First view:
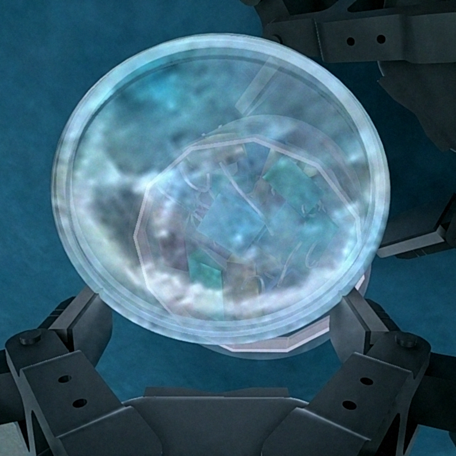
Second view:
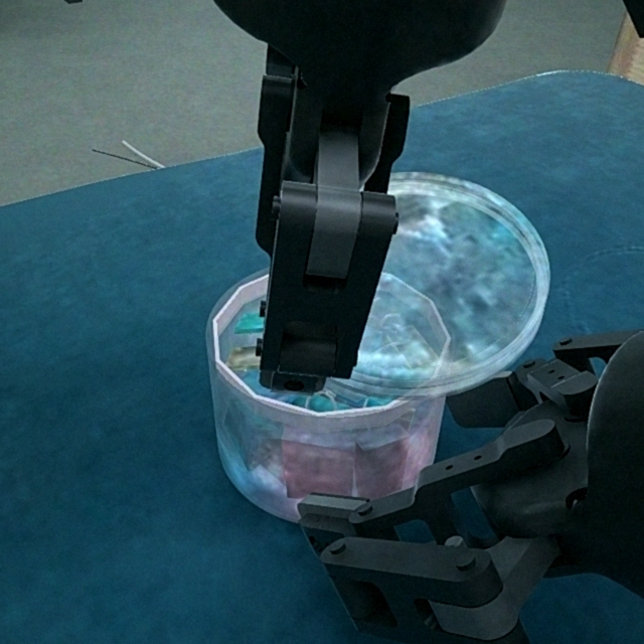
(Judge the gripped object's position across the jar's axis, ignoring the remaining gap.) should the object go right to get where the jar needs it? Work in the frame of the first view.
yes
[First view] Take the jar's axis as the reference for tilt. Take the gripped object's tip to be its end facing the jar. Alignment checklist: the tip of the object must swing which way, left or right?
right
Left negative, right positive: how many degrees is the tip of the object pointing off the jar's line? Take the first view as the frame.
-14°
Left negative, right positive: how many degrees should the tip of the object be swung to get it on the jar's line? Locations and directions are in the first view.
14°
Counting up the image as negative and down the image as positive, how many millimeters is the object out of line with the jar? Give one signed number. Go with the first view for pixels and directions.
-28.0 mm
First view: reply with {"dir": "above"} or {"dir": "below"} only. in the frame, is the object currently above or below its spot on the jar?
{"dir": "above"}
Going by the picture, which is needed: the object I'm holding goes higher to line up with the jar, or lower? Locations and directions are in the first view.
lower
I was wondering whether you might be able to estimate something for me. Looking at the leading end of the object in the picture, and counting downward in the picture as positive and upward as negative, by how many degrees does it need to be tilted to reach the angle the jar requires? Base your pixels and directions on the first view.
+6°
